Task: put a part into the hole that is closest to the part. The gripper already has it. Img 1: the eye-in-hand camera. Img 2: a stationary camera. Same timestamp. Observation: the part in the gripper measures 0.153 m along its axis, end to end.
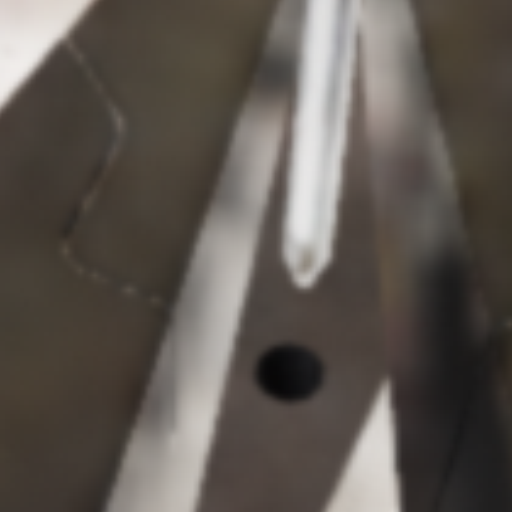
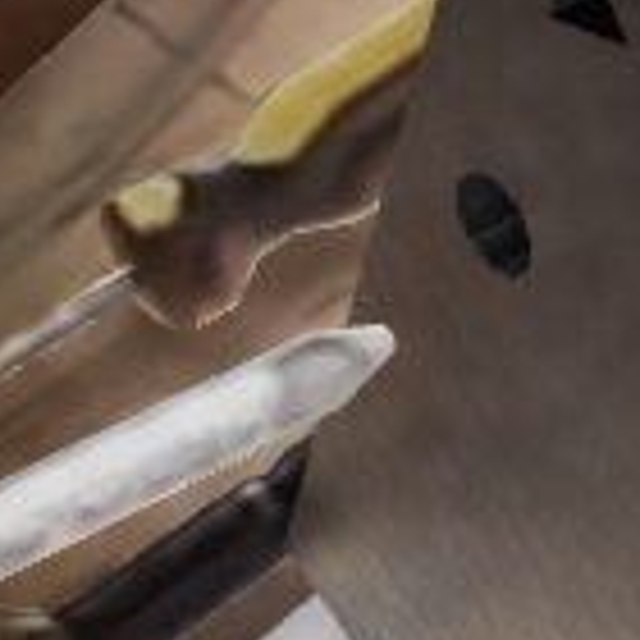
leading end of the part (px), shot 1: (303, 279)
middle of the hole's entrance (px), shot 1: (289, 372)
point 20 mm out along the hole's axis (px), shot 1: (308, 218)
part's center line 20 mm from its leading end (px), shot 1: (322, 132)
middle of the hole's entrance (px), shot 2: (492, 224)
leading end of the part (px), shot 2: (387, 339)
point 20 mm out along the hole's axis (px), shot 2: (183, 391)
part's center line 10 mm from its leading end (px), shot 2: (235, 411)
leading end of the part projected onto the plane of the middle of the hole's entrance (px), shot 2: (488, 283)
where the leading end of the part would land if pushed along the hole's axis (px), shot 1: (296, 331)
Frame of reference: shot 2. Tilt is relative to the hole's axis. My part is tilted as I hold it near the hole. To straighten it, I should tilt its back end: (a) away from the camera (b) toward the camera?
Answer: a
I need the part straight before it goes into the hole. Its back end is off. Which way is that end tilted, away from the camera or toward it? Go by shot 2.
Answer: Toward the camera.
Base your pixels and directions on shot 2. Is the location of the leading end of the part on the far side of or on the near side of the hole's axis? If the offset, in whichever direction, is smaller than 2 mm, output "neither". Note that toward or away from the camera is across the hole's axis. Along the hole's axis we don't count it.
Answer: far side
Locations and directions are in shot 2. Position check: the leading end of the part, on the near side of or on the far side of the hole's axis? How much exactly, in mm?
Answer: 3.6 mm to the far side
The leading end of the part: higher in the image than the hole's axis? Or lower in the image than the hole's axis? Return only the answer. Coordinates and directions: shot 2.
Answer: lower
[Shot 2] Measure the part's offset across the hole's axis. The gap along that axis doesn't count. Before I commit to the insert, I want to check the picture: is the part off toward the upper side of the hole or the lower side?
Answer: It's off toward the lower side in the picture.
